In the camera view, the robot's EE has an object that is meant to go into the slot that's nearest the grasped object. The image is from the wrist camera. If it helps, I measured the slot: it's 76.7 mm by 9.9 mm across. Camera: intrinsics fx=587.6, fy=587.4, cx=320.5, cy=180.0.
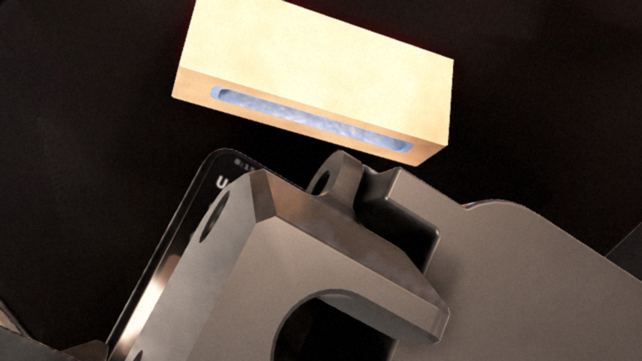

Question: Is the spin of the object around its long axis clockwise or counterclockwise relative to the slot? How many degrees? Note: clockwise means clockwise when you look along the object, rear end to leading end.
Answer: Clockwise, 6°

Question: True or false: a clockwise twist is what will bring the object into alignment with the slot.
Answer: False

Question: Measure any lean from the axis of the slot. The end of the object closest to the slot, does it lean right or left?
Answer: It leans right.

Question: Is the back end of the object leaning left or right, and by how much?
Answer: Left, 11°

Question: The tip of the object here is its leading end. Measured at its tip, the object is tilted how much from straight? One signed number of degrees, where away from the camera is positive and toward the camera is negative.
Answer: +10°

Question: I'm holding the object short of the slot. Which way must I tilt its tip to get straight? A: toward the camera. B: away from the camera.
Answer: A

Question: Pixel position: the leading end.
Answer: (303, 193)

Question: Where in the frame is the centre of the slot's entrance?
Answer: (315, 121)

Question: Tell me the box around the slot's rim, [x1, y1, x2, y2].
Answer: [216, 87, 409, 151]

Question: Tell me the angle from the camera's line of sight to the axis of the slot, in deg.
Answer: 63°

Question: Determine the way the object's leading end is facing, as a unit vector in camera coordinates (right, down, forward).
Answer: [0.31, -0.80, 0.52]

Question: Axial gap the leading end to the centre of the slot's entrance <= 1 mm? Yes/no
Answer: No

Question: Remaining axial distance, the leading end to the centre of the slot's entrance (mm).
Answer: 30 mm

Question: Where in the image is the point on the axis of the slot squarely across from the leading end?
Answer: (304, 193)

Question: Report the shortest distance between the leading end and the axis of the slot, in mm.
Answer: 0 mm
